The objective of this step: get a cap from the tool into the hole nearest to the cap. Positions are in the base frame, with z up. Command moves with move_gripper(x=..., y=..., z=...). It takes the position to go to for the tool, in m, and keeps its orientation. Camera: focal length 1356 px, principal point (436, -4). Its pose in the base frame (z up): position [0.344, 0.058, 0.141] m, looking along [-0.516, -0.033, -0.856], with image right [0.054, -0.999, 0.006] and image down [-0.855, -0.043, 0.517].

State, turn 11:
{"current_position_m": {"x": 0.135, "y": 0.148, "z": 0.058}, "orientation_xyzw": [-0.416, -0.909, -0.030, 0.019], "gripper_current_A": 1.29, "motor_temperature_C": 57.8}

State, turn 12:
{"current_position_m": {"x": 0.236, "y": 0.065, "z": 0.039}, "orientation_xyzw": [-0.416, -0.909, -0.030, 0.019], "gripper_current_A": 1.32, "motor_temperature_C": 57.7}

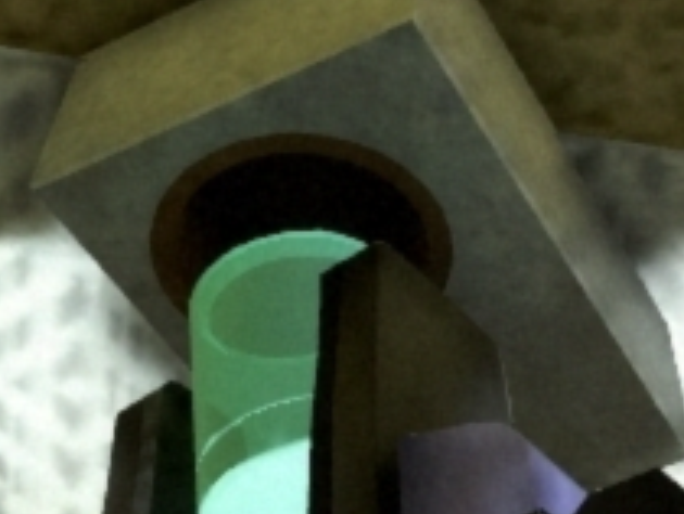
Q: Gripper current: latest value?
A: 1.32 A

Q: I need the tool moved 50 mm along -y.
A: move_gripper(x=0.236, y=0.015, z=0.039)

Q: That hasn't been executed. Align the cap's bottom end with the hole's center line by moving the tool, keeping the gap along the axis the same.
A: move_gripper(x=0.240, y=0.064, z=0.039)
